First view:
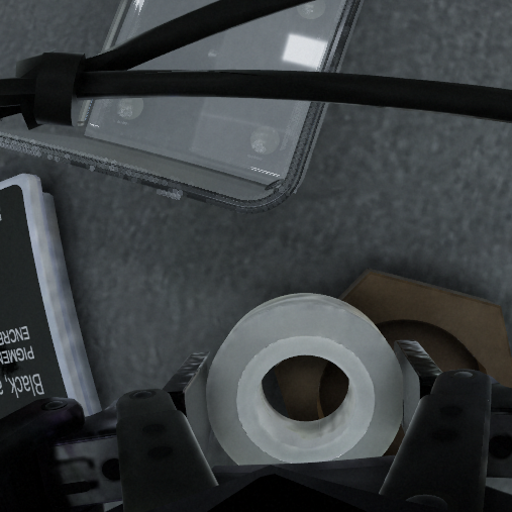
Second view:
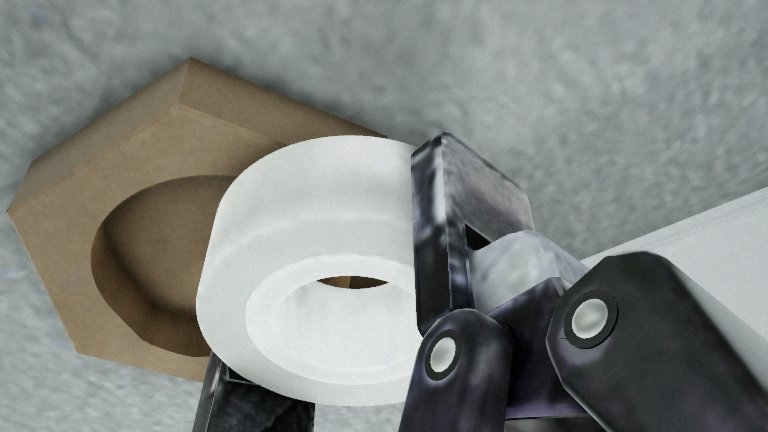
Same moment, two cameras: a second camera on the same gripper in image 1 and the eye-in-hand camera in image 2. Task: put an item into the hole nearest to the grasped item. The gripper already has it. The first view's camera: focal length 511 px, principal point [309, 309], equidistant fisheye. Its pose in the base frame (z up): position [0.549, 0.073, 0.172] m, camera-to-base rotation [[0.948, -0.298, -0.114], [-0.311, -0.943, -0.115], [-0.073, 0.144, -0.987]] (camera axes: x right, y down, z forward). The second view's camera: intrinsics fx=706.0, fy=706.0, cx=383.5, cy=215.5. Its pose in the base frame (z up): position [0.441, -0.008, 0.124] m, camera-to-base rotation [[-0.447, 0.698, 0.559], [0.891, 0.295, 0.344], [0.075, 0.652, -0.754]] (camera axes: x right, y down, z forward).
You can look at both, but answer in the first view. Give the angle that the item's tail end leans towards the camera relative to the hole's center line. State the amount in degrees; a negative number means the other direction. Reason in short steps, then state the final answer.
Leading end at [308, 380]
10 mm back along its center line: [309, 391]
If it were straight, that would be at [306, 390]
The difference has a component of 0.9 px further from the camera
At about 3.39 px/mm, that's 0.9 / 3.39 = 0.3 mm
Its tail end leans asin(0.3 / 10) = 2° that way, so its leading end points nearer to the camera
So: -2

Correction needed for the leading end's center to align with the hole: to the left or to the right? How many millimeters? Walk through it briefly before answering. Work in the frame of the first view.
Leading end at [308, 380], hole at [404, 402]
Gap along the axis ≈ 8.2 mm
Pushed straight in, it lands at [310, 373]
Its miss has a component of 92.2 px to the left
Scale that way ≈ 3.16 px/mm
Offset = 92.2 / 3.16 = 29.2 mm
So: right, 29.2 mm

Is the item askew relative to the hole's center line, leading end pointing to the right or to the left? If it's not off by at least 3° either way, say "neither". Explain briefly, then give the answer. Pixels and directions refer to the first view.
Leading end at [308, 380]
10 mm back along its center line: [309, 391]
If it were straight, that would be at [306, 390]
The difference has a component of 3.0 px to the right
At about 3.54 px/mm, that's 3.0 / 3.54 = 0.8 mm
Its tail end leans asin(0.8 / 10) = 5° that way, so its leading end points to the left
So: left

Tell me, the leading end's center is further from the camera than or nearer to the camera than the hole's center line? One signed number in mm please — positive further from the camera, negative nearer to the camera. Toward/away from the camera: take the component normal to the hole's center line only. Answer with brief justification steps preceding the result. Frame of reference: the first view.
The first view: leading end at [308, 380], hole at [404, 402]
The second view: leading end at [351, 247], hole at [221, 278]
Let g be the gap along the axis, d the offset away from the first view's camera, and s the offset to the right in the first view
s ≈ -29.2 mm
In the first view it looks -15.2 mm out along the axis: 0.34 g + 0.91 d + 0.25 s = -15.2
In the second view it looks -8.6 mm out along the axis: 0.72 g - 0.3 d + 0.62 s = -8.6
Solving: g = 8.3 mm, d = -11.8 mm
So: -11.8
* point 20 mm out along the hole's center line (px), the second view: [211, 352]
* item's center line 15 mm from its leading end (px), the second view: [348, 308]
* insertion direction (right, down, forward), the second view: [-0.08, -0.65, 0.75]
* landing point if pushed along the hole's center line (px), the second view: [349, 219]

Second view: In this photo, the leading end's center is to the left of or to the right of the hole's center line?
right

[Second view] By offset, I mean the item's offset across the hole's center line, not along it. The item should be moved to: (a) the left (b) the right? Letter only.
a
